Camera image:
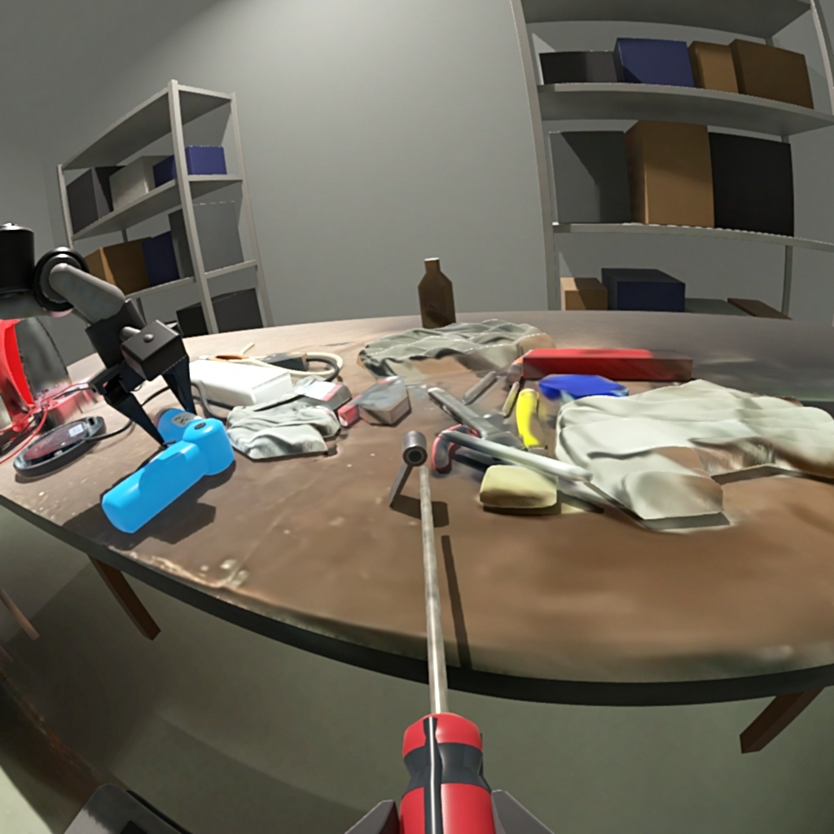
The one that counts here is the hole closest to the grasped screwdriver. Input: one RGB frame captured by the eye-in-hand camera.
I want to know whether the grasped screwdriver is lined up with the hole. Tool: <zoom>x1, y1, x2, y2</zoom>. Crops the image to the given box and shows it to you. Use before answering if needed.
<zoom>380, 430, 480, 530</zoom>
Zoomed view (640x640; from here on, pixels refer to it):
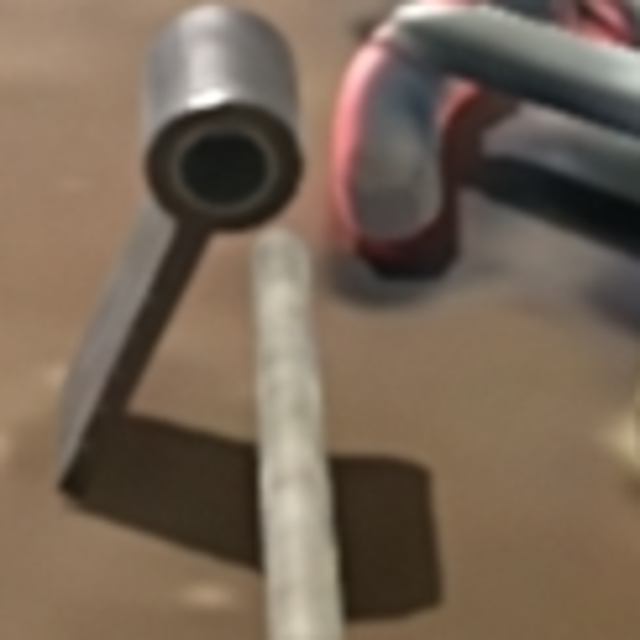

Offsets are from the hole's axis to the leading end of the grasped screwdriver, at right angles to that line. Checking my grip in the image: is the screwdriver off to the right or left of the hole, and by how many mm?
Right, 4.7 mm

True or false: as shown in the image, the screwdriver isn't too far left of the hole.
True

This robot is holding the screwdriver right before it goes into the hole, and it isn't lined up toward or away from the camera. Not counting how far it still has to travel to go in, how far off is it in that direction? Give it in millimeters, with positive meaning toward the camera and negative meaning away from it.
-1.6 mm

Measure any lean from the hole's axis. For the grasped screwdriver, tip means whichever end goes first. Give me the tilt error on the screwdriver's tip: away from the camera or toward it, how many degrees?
Away from the camera, 7°

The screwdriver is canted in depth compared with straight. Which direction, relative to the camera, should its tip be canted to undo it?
Toward the camera

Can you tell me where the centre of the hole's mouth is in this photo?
(224, 168)

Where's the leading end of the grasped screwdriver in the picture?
(279, 255)

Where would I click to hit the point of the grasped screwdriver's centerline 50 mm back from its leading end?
(298, 525)

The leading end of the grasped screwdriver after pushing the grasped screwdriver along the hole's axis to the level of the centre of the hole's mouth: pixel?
(273, 180)
